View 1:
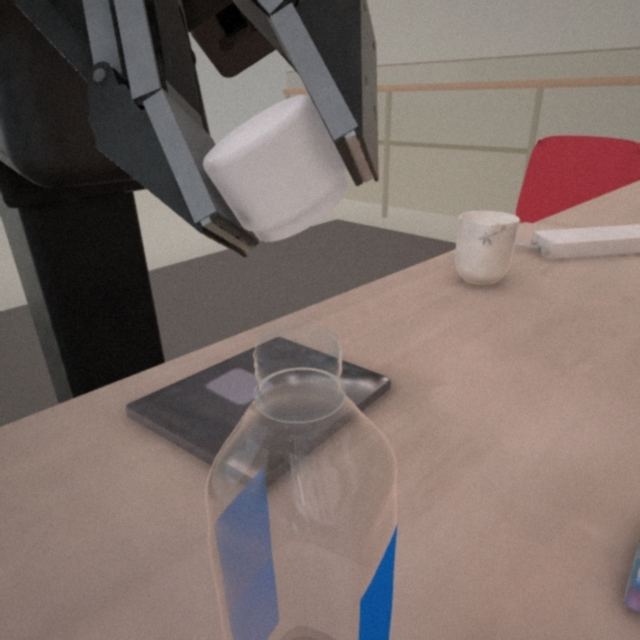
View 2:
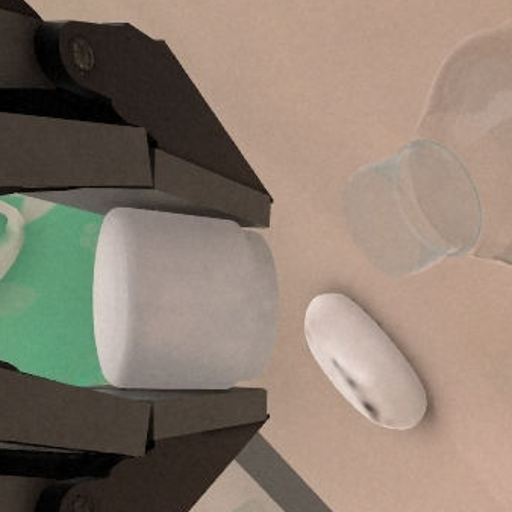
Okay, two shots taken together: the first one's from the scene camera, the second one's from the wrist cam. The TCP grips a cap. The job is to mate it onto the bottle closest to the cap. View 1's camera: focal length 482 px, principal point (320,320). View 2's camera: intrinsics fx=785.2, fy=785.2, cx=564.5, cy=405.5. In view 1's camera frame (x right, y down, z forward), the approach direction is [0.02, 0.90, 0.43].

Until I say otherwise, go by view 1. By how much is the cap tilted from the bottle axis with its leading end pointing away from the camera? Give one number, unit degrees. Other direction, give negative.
9
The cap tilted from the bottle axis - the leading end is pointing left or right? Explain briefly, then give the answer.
Leading end at (301,209)
20 mm back along its center line: (262,144)
If it were straight, that would be at (298,131)
The difference has a component of 36.7 px left
At about 3.92 px/mm, that's 36.7 / 3.92 = 9.4 mm
Its back end leans asin(9.4 / 20) = 28° that way, so its leading end points right
So: Right
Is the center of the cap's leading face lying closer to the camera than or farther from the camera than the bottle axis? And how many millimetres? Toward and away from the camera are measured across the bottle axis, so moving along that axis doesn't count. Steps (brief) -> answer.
View 1: leading end at (301,209), bottle at (297,348)
View 2: leading end at (251,306), bottle at (387,222)
Let g be the gap along the axis, d the offset away from view 1's camera, and s the offset to the right in view 1
s ≈ 2.9 mm
In view 1 it looks 38.1 mm out along the axis: 0.88 g + 0.48 d - 0.01 s = 38.1
In view 2 it looks 30.8 mm out along the axis: 0.81 g - 0.58 d + 0.09 s = 30.8
Solving: g = 40.9 mm, d = 4.5 mm
So: 4.5 mm farther
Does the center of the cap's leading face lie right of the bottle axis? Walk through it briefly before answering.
Leading end at (301,209), bottle at (297,348)
Gap along the axis ≈ 40.9 mm
Pushed straight on, it lands at (306,340)
Its miss has a component of 9.6 px right
Scale that way ≈ 3.26 px/mm
Offset = 9.6 / 3.26 = 2.9 mm
So: Yes
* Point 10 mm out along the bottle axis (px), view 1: (296,318)
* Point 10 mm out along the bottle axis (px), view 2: (353,238)
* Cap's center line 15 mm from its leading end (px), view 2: (168,301)
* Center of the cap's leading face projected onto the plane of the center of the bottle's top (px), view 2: (404,233)
